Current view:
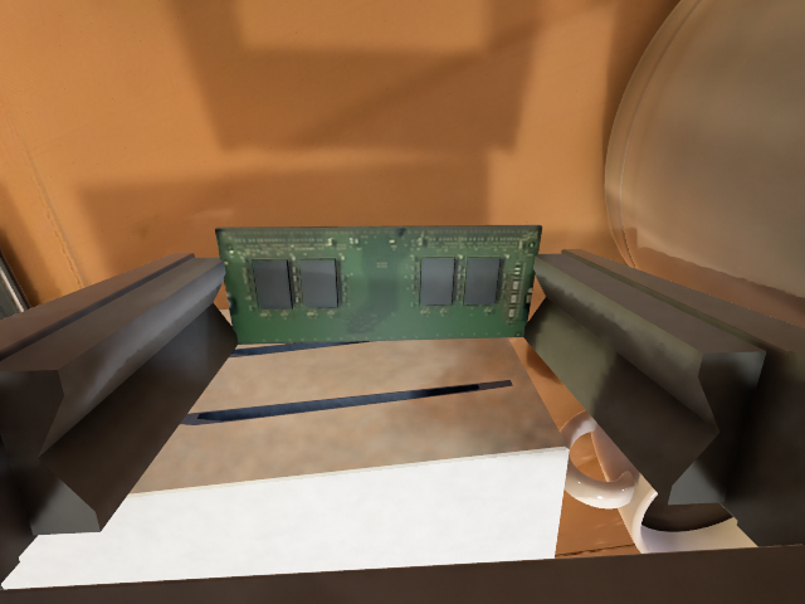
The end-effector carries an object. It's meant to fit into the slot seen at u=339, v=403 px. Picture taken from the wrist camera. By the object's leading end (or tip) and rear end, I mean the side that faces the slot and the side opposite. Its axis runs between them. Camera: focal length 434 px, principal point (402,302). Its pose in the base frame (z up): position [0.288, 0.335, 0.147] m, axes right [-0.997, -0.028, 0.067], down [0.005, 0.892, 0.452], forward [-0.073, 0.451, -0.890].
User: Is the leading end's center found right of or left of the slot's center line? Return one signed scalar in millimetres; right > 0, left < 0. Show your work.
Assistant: Leading end at (383,340), slot at (339,403)
Gap along the axis ≈ 16.8 mm
Pushed straight in, it lands at (389,394)
Its miss has a component of 50.8 px right
Scale that way ≈ 3.87 px/mm
Offset = 50.8 / 3.87 = 13.1 mm
Answer: 13.1
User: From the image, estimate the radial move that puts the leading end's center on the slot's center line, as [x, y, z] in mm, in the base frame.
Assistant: [12.9, 1.3, 1.7]
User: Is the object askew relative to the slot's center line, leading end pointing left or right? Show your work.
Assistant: Leading end at (383,340)
20 mm back along its center line: (383,263)
If it were straight, that would be at (375,264)
The difference has a component of 7.9 px right
At about 4.45 px/mm, that's 7.9 / 4.45 = 1.8 mm
Its rear end leans asin(1.8 / 20) = 5° that way, so its leading end points left
Answer: left
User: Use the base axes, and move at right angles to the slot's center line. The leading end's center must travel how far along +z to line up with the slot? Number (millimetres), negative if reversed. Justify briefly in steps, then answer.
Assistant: Move right ≈ -13.1 mm, along [-0.99, -0.10, -0.10]
Move farther from the camera ≈ -0.4 mm, along [0.10, 0.01, -0.99]
z: -13.1 × -0.1 + -0.4 × -0.99 = 1.7 mm
Answer: 1.7
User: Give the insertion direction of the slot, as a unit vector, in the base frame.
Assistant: [-0.10, 0.99, 0.00]
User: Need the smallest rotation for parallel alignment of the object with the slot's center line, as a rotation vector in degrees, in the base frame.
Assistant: [-1, 0, 5]
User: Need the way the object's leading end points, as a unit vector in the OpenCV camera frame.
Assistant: [-0.01, 0.90, 0.44]
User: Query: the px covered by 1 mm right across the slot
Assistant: 3.9
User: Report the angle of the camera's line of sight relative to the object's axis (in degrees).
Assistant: 59
